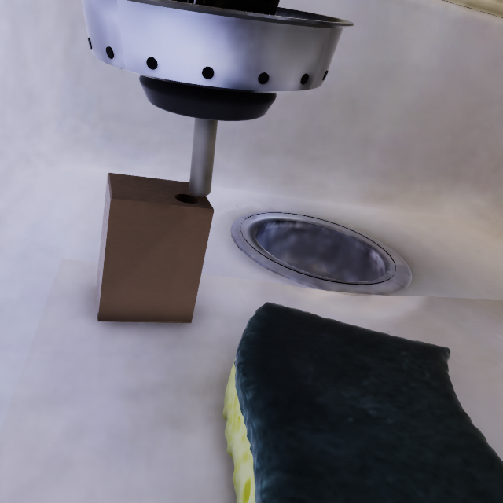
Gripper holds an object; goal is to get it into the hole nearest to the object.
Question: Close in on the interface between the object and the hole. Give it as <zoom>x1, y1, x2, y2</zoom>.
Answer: <zoom>110, 100, 230, 220</zoom>
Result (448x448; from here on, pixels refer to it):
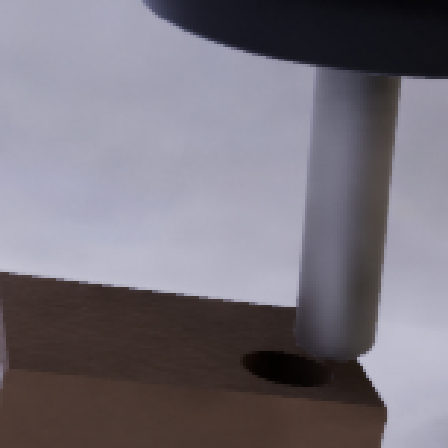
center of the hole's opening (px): x=287, y=368
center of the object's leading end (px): x=333, y=350
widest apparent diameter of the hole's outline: 94 px
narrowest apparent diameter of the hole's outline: 30 px
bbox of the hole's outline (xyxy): [240, 351, 333, 386]
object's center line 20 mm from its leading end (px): x=351, y=146
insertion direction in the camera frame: [-0.22, 0.89, 0.40]
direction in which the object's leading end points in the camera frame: [-0.13, 0.87, 0.48]
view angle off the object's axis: 67°
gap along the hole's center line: 2.1 mm
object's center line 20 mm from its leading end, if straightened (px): x=371, y=145
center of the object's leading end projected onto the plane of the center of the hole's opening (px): x=329, y=370
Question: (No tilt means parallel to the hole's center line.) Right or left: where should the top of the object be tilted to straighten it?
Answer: right
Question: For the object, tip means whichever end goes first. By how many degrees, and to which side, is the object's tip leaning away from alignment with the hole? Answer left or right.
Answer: 5 degrees, right
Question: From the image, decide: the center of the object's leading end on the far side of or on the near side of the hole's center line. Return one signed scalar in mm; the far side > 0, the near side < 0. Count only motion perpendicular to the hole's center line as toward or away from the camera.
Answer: 1.7
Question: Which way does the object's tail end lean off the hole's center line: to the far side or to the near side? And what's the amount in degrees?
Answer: 5° to the near side
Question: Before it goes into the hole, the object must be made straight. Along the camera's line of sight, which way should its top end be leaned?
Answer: Away from the camera
